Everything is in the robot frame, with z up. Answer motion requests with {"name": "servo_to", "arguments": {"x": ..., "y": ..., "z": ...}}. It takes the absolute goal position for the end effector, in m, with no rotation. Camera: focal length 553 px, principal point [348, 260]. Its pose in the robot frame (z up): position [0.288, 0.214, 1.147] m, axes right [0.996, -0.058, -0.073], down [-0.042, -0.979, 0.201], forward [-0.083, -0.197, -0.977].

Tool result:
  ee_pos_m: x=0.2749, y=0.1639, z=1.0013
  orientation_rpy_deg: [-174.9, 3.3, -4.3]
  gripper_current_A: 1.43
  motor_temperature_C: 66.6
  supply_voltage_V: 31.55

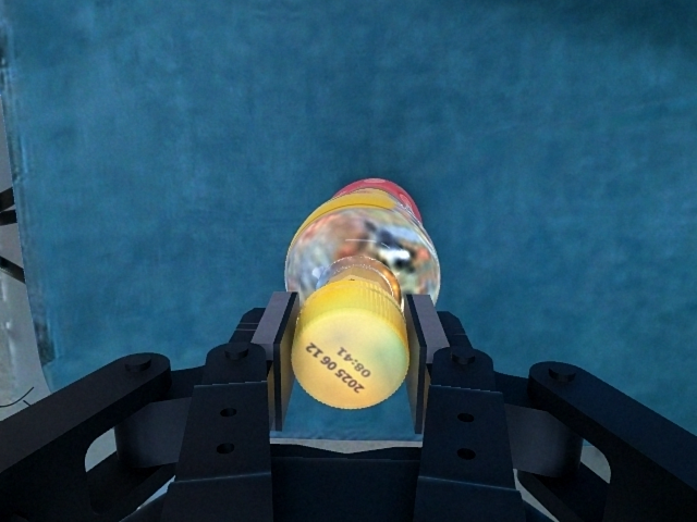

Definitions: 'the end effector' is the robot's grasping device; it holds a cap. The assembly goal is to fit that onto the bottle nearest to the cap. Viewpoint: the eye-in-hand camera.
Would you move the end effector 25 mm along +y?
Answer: {"name": "servo_to", "arguments": {"x": 0.2749, "y": 0.1889, "z": 1.0013}}
